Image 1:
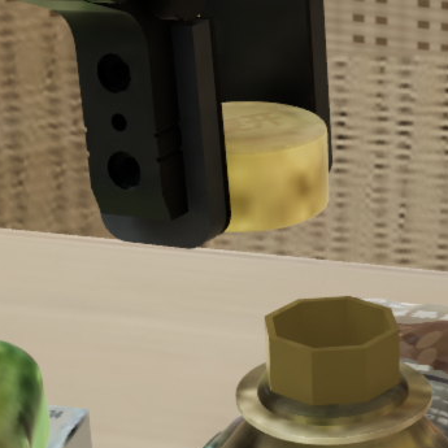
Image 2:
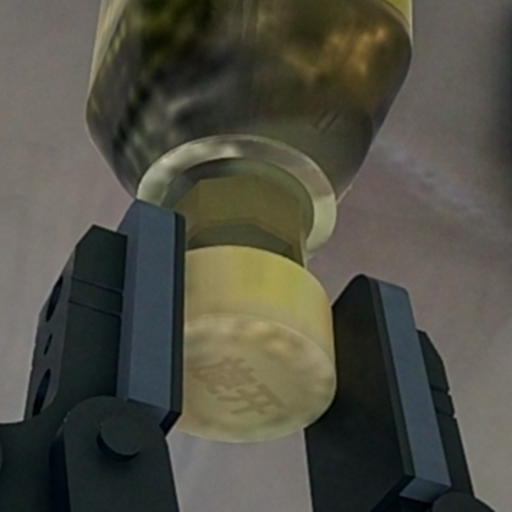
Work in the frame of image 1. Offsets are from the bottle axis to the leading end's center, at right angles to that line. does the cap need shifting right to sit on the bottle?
yes
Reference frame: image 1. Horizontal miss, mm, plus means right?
-15 mm
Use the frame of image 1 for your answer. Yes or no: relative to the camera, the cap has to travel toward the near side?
Yes
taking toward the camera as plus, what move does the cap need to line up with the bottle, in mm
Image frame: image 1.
+1 mm
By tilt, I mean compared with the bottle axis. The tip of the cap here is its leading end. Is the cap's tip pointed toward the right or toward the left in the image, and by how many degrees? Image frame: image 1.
Toward the left, 1.8°
